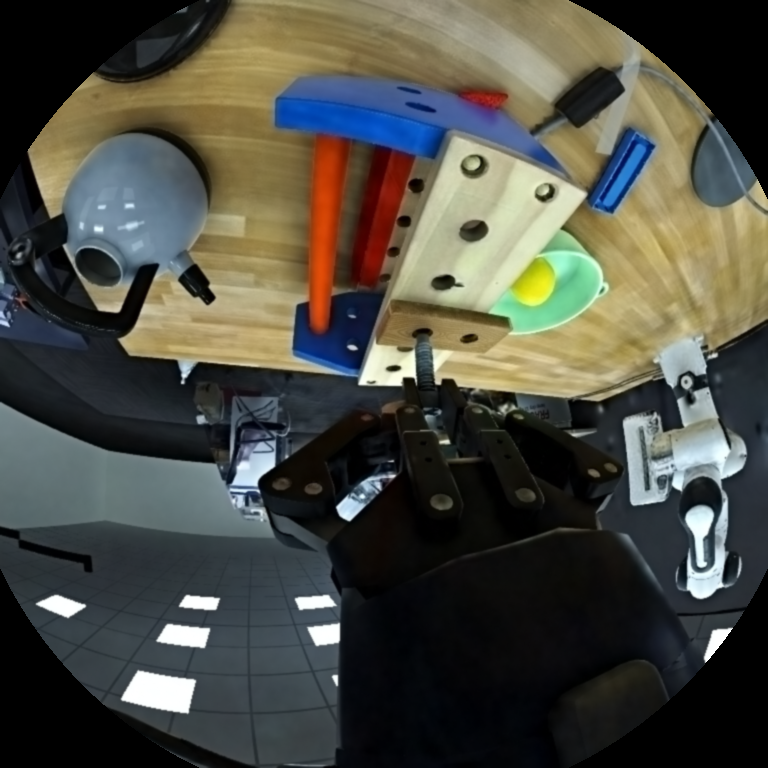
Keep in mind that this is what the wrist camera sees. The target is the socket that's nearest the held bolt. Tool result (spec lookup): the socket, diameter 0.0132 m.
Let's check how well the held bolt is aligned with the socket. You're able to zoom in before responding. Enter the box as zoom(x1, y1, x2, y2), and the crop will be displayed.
zoom(360, 300, 460, 400)
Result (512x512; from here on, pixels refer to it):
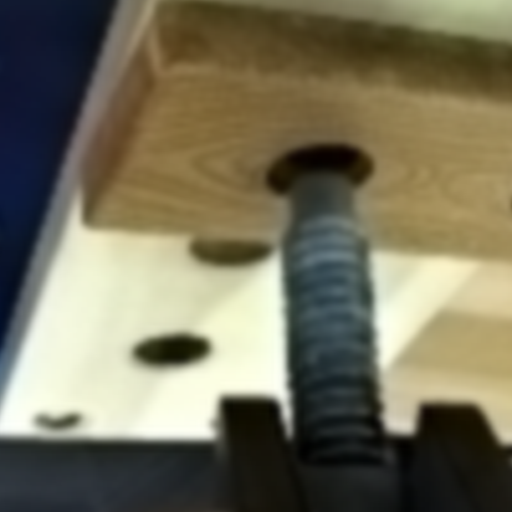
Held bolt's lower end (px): (320, 187)
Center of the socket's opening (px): (319, 172)
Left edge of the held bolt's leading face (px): (287, 190)
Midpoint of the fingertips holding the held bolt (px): (341, 480)
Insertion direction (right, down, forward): [-0.07, -0.93, 0.35]
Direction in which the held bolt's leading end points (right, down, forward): [0.01, -0.91, 0.42]
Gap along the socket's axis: 2.2 mm
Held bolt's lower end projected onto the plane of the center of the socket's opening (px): (318, 172)
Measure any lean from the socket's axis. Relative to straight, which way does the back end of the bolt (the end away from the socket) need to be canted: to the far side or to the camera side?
Far side
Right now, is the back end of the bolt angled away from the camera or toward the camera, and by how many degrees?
Toward the camera, 5 degrees
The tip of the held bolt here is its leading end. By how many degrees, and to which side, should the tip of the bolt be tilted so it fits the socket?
3° to the left
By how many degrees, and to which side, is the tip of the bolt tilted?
3° to the right
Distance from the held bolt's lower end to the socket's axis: 0.2 mm
